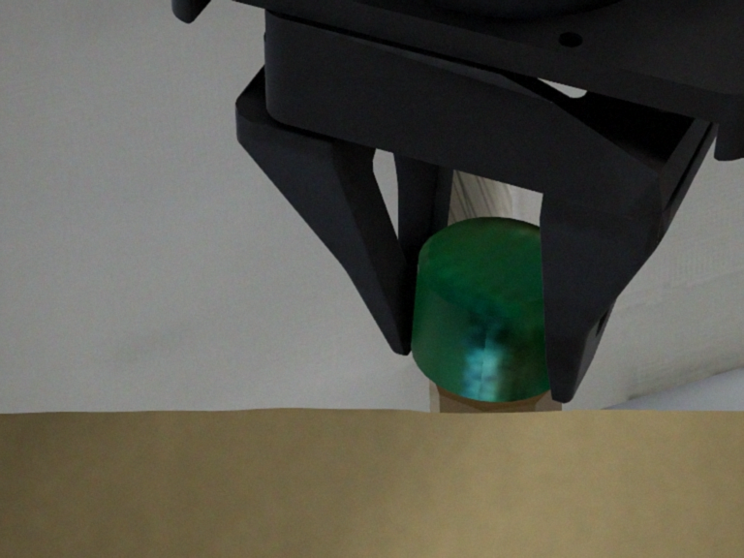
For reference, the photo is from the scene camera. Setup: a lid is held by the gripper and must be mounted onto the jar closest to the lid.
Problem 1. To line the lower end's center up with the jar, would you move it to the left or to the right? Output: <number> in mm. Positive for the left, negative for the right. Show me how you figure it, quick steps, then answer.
Lower end at [490, 350], jar at [495, 370]
Gap along the axis ≈ 5.1 mm
Pushed straight on, it lands at [490, 370]
Its miss has a component of 4.5 px to the left
Scale that way ≈ 5.02 px/mm
Offset = 4.5 / 5.02 = 0.9 mm
=> -0.9
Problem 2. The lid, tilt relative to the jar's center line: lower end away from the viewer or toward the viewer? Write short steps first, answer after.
If it were straight, the lid would be seen about 53° from end-on
It's seen about 51° from end-on
Its upper end leans 53 - 51 = 2° toward the viewer, so its lower end points away from the viewer
=> Away
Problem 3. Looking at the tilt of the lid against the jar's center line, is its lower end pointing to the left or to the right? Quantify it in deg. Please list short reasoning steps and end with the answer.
Lower end at [490, 350]
20 mm back along its center line: [497, 269]
If it were straight, that would be at [489, 267]
The difference has a component of 8.6 px to the right
At about 5.19 px/mm, that's 8.6 / 5.19 = 1.7 mm
Its upper end leans asin(1.7 / 20) = 5° that way, so its lower end points to the left
=> Left, 5 degrees
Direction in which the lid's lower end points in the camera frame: [-0.04, 0.80, 0.60]
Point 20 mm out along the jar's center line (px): [494, 288]
